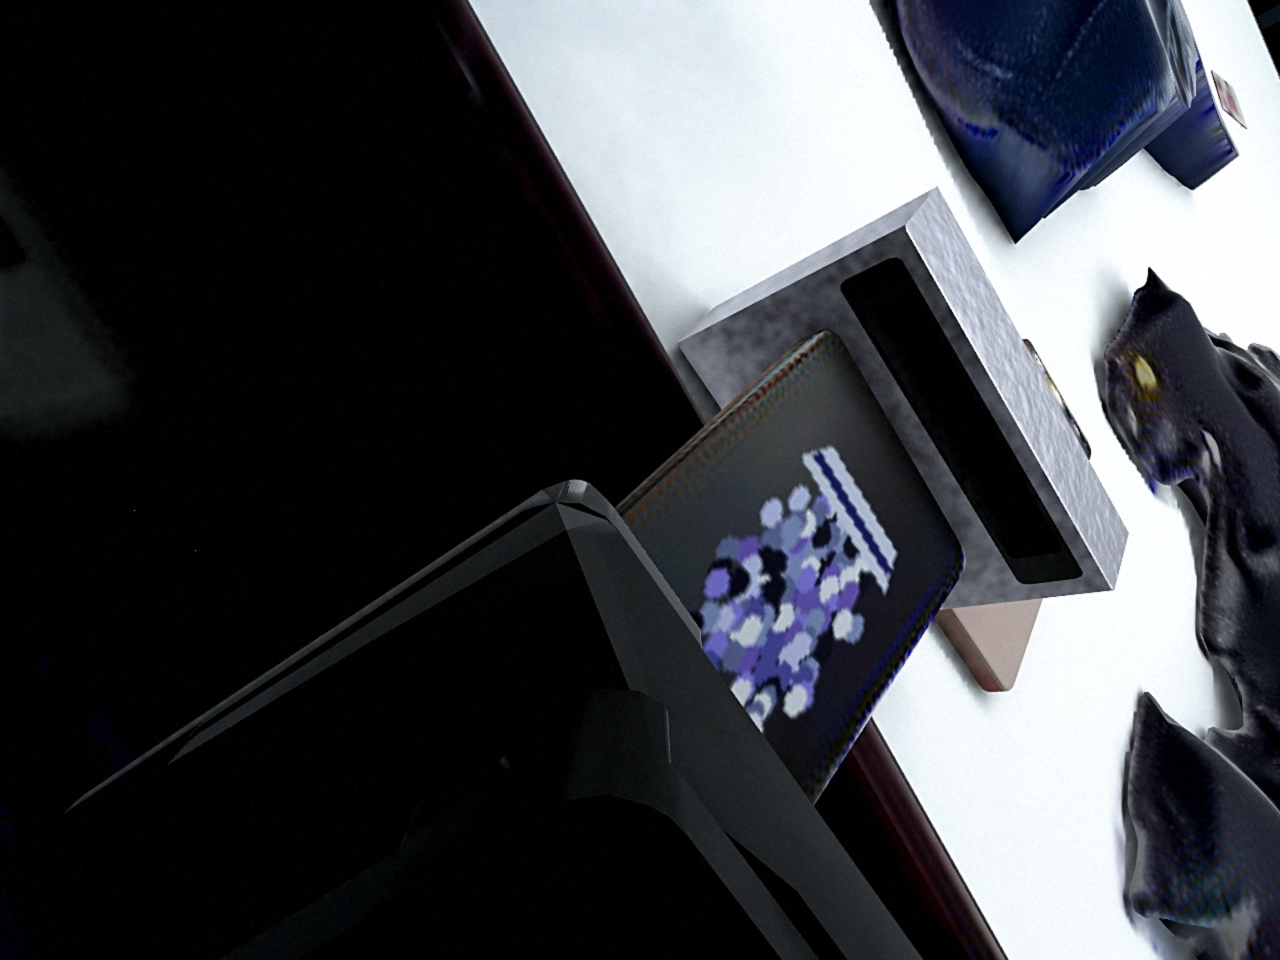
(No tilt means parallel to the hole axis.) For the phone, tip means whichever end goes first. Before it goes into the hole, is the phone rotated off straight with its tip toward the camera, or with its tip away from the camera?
It's rotated with its tip toward the camera.
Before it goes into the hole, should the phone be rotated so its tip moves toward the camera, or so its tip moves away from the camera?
It should be rotated so its tip moves away from the camera.
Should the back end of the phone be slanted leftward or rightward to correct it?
It should be slanted rightward.
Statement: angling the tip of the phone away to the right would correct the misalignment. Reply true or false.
false
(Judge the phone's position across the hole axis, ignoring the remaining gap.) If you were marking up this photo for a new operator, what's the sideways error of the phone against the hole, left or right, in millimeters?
Left, 14.4 mm
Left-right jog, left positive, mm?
-14.4 mm
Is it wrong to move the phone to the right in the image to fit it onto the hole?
No
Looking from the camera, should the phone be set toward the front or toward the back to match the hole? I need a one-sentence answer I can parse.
It should be set toward the front.
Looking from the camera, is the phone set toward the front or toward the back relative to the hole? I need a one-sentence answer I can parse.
It is set toward the back.
